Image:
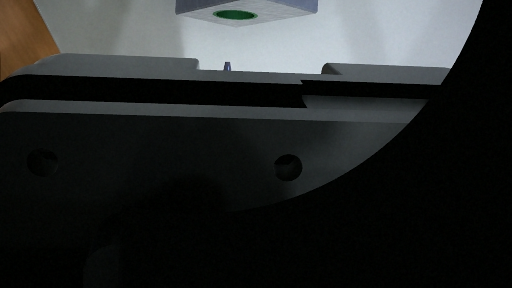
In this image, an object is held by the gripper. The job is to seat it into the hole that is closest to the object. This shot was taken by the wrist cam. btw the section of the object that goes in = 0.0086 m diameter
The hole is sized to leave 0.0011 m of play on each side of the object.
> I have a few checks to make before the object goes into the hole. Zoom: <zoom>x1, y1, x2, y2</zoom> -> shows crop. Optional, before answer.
<zoom>180, 0, 280, 100</zoom>
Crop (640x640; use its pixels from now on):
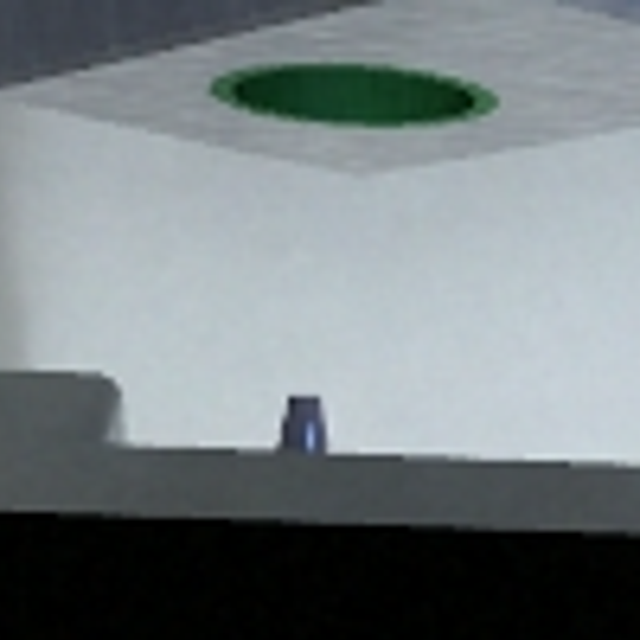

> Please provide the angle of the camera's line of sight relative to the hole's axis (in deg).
77.8

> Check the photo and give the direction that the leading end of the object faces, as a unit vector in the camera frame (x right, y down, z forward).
[0.03, -1.00, -0.07]

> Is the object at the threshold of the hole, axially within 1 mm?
No

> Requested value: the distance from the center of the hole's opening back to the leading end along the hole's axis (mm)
13.6

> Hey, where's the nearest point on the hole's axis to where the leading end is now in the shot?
(341, 403)

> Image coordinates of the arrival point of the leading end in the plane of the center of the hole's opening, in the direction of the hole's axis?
(317, 85)

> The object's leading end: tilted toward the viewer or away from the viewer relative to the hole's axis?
Toward
